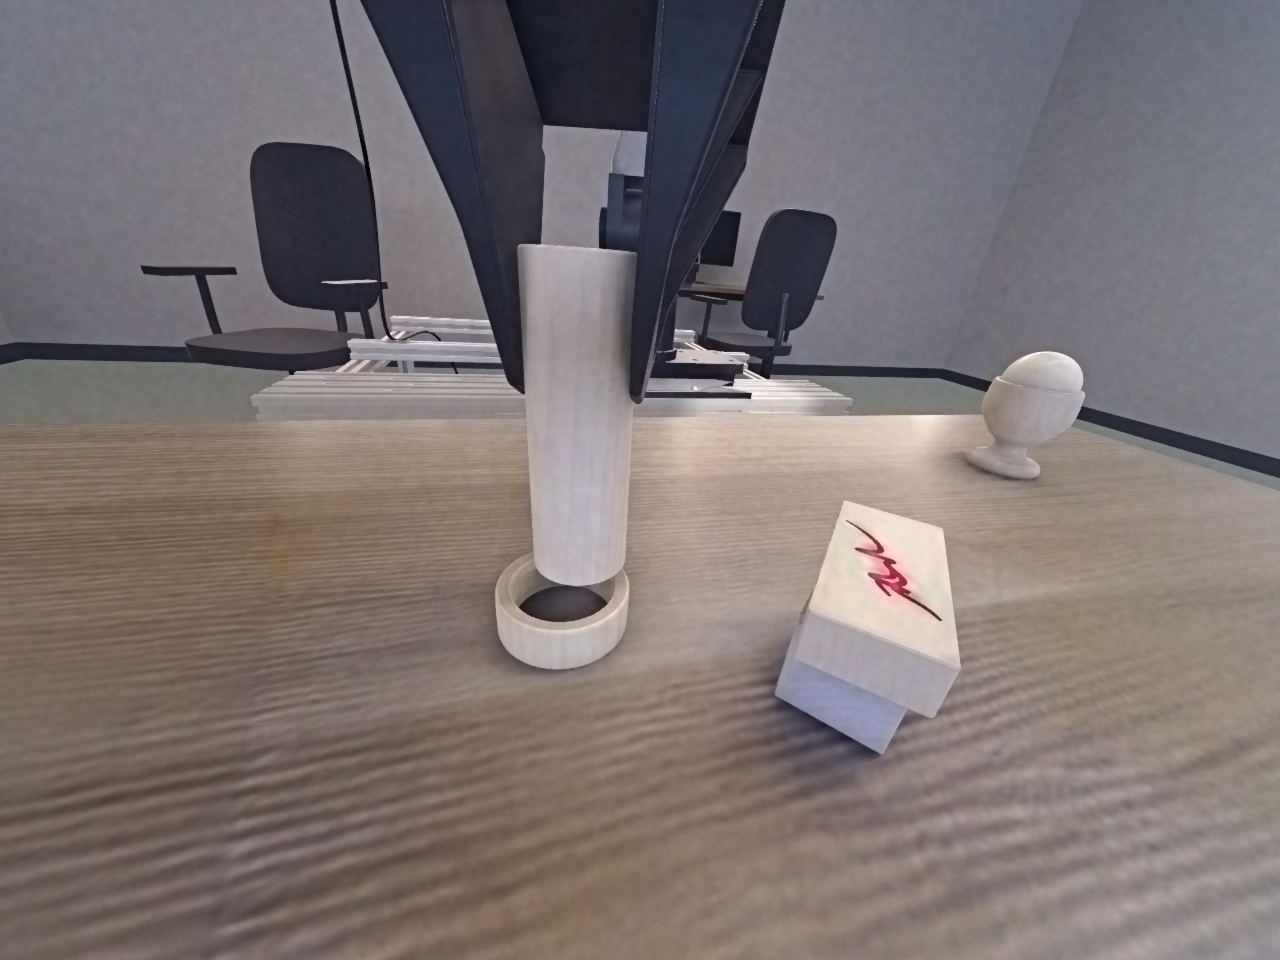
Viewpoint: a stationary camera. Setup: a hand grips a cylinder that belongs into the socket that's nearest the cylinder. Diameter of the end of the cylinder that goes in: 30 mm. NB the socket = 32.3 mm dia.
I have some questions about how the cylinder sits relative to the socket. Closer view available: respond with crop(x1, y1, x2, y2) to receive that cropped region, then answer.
crop(310, 70, 850, 610)
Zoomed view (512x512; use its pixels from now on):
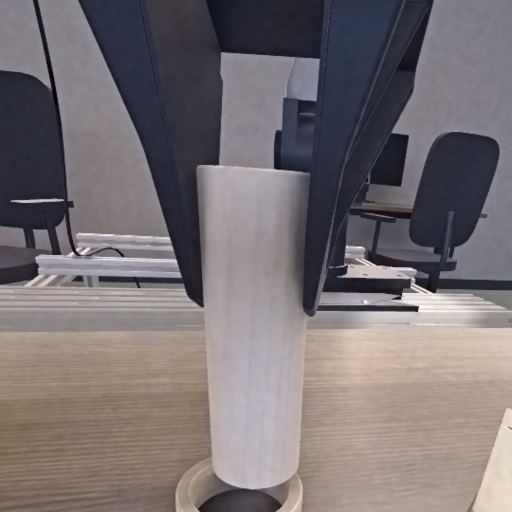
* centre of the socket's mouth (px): (240, 486)
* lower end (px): (256, 461)
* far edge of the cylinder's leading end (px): (256, 438)
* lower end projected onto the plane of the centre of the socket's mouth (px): (256, 471)
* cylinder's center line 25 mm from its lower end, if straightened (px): (257, 398)
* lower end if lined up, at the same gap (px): (240, 476)
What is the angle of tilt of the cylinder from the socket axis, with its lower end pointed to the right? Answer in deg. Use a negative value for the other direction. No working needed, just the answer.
1
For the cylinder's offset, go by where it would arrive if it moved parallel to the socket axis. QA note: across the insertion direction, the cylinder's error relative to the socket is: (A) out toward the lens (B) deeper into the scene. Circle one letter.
B
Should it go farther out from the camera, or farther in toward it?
Farther in toward the camera, 8.0 mm.
